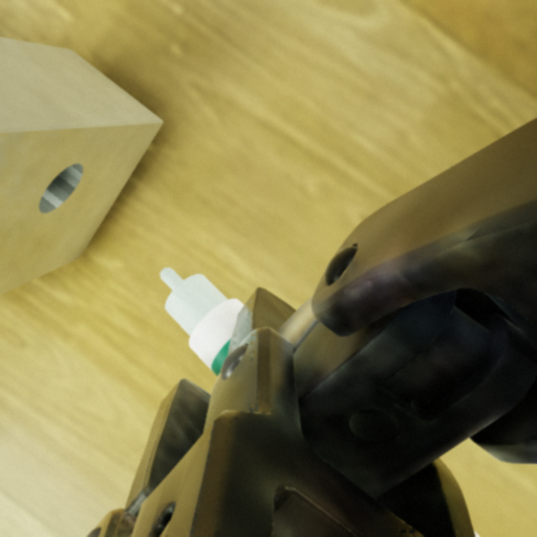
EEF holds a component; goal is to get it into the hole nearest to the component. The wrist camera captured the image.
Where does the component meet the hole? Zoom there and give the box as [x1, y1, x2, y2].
[0, 80, 330, 410]
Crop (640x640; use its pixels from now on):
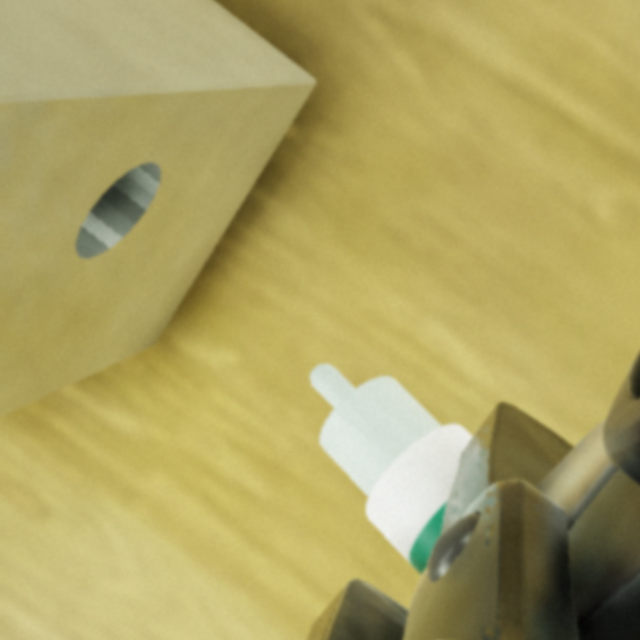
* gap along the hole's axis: 28 mm

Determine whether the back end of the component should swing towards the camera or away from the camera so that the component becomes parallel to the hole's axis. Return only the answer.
away
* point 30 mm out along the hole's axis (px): [329, 374]

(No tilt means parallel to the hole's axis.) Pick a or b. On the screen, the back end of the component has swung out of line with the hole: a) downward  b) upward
a

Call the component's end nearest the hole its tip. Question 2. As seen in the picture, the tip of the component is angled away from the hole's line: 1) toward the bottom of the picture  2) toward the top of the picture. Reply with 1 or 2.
2
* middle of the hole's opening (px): [119, 210]

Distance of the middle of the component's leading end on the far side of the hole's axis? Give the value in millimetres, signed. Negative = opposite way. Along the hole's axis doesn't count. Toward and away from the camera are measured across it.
2

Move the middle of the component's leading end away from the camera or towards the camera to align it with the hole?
towards
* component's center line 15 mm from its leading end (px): [400, 456]
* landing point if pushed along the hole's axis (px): [122, 218]
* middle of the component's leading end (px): [315, 368]
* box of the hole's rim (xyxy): [75, 162, 160, 258]
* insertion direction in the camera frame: [-0.79, -0.61, 0.01]
